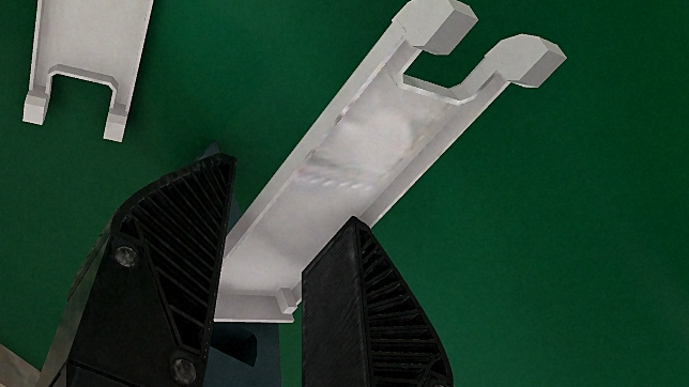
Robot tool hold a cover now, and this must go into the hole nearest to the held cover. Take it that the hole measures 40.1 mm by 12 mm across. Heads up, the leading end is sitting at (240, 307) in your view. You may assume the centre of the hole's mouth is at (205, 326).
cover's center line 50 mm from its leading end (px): (338, 196)
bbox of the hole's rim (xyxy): [149, 284, 257, 366]
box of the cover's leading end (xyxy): [183, 291, 291, 322]
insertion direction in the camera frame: [-0.64, 0.61, 0.47]
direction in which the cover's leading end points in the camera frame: [-0.48, 0.70, 0.53]
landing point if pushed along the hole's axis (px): (215, 326)
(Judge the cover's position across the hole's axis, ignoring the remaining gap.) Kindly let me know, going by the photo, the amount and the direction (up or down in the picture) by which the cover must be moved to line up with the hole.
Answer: Up, 1.7 mm
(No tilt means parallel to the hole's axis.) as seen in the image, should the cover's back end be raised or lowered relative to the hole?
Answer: it should be lowered.
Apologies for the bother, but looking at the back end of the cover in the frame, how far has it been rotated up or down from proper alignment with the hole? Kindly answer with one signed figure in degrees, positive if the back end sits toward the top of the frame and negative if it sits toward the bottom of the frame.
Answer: +9°
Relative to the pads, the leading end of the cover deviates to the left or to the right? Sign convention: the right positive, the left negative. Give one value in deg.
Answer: 0
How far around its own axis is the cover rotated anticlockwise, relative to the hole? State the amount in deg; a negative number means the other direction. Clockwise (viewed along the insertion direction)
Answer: 19
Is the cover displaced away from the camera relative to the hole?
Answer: Yes
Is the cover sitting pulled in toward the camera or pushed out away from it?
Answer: Pushed out away from the camera, 3.3 mm.
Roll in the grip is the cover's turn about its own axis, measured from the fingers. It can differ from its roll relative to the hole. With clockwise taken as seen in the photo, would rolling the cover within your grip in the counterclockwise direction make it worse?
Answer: Yes
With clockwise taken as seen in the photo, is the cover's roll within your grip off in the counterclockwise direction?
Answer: Yes
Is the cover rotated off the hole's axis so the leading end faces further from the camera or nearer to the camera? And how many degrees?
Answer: further, 6°
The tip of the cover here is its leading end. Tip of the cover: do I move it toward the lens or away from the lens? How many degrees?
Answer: Toward the lens, 6°
